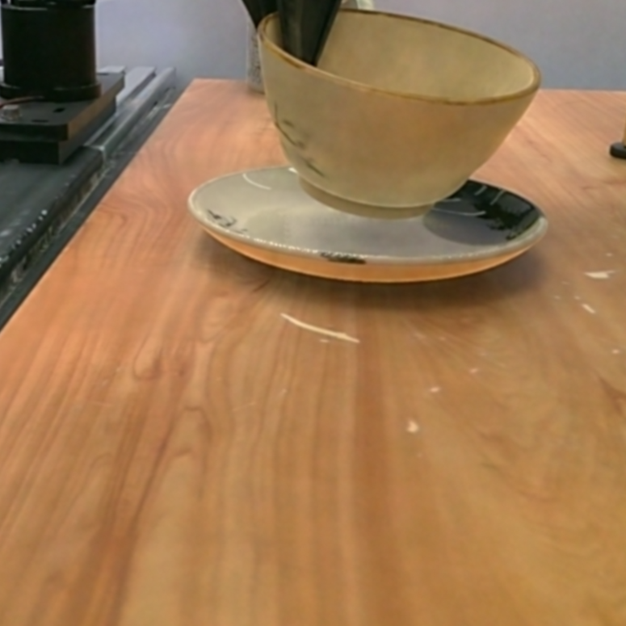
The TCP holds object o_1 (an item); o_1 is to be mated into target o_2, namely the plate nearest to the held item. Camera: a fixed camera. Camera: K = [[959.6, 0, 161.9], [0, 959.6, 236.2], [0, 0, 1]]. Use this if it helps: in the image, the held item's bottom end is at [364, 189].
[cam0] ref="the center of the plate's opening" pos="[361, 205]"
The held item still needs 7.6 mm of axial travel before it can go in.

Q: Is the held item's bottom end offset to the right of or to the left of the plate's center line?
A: Right
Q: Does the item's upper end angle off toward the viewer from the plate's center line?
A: Yes
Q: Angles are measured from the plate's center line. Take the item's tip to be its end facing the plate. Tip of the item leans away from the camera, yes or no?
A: Yes
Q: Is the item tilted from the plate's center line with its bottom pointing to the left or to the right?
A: Left
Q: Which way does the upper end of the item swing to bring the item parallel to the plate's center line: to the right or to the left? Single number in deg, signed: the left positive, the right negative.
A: 7
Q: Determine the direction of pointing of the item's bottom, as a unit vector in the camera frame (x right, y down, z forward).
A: [-0.10, 0.88, 0.47]
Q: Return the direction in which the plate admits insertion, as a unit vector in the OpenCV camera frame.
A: [-0.01, 0.95, 0.31]
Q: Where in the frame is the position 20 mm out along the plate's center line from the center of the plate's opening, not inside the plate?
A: [365, 160]
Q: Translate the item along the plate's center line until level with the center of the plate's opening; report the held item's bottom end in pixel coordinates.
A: [363, 206]
